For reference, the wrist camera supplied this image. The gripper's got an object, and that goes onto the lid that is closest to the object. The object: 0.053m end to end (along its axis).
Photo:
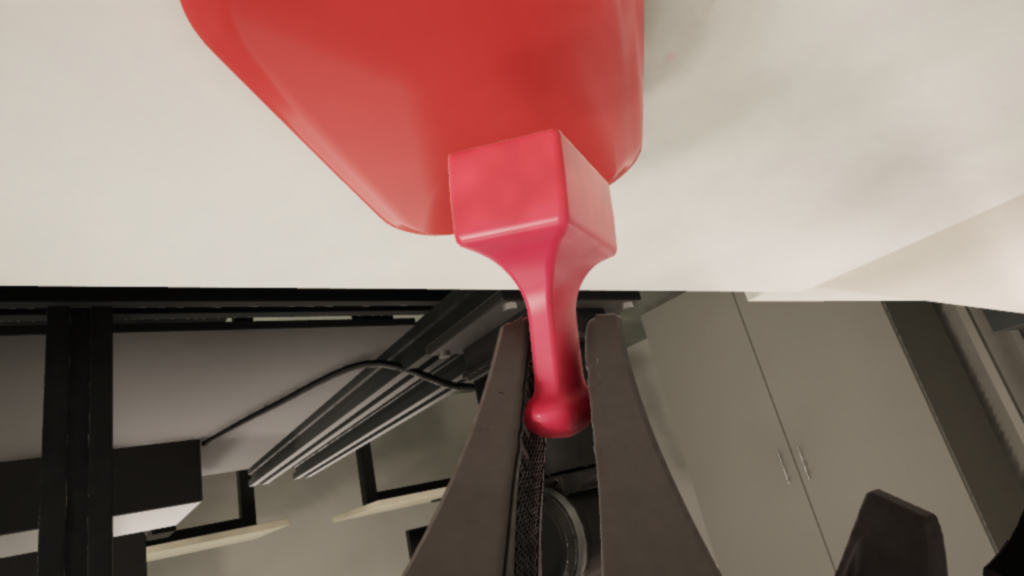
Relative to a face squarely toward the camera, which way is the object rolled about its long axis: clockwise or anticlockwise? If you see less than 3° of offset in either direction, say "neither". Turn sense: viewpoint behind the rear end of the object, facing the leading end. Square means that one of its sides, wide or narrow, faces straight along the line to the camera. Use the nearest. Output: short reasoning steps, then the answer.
Across its leading end, its midline runs from [490, 180] to [588, 159]
Square to the camera, that would run from [486, 176] to [589, 163]
So it's rolled about 17° anticlockwise
Answer: anticlockwise

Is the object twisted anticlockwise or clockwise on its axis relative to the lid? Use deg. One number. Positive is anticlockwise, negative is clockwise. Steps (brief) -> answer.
Across its leading end, its midline runs from [490, 180] to [588, 159]
Matched to the lid, that would run from [486, 177] to [589, 162]
So it's rolled about 12° anticlockwise
Answer: 12

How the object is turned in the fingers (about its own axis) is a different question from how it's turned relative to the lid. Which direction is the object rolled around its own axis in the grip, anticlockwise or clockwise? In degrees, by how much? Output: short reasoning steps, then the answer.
Across its leading end, its midline runs from [490, 180] to [588, 159]
Square in the fingers, that would run from [487, 178] to [589, 161]
So it's rolled about 10° anticlockwise
Answer: anticlockwise, 10°

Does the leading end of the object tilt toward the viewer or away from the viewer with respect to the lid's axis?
toward

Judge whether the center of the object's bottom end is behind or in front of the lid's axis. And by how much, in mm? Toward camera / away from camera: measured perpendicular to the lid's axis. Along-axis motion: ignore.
in front, 12.3 mm

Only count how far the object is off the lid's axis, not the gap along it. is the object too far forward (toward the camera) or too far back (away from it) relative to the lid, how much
too far forward, 12.3 mm

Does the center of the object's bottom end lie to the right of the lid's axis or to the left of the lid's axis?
right

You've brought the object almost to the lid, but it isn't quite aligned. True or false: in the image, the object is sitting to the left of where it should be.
False

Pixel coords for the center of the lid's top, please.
[480, 119]

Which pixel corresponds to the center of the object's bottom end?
[537, 170]

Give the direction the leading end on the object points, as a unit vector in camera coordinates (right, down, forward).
[-0.10, -0.99, 0.12]

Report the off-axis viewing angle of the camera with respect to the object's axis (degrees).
73°

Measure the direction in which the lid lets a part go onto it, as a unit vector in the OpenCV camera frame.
[-0.22, -0.92, 0.33]

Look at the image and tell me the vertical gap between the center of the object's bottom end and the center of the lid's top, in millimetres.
24.0 mm

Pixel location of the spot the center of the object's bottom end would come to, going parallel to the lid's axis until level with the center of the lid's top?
[511, 75]

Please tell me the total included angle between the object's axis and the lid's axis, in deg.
15°
